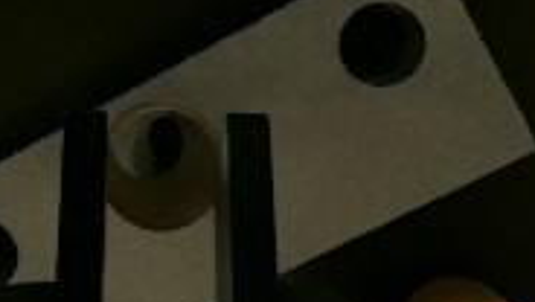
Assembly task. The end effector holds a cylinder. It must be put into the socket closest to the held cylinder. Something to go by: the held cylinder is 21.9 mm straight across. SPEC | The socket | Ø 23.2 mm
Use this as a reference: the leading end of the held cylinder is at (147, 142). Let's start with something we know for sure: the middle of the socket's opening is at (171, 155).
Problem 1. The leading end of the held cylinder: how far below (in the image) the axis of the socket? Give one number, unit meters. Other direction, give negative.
-0.006
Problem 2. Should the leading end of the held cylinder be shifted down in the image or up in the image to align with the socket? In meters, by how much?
down, 0.006 m
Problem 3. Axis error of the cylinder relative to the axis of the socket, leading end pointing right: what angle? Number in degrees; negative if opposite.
-10.5
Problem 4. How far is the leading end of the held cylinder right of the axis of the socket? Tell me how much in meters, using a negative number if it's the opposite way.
-0.005
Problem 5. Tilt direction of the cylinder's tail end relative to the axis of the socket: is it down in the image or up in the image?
up
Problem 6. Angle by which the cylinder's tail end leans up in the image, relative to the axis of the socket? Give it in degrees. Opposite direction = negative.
+6.5
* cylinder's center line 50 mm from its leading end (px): (154, 154)
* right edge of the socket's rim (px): (211, 156)
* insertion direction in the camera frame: [0.14, -0.12, 0.98]
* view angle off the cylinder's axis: 3.4°
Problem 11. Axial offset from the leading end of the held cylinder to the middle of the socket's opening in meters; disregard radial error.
Can't tell exactly from nearly end-on: roughly 0.000 to 0.023 m. A look from the side would help.
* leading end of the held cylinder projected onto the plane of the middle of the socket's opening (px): (153, 136)
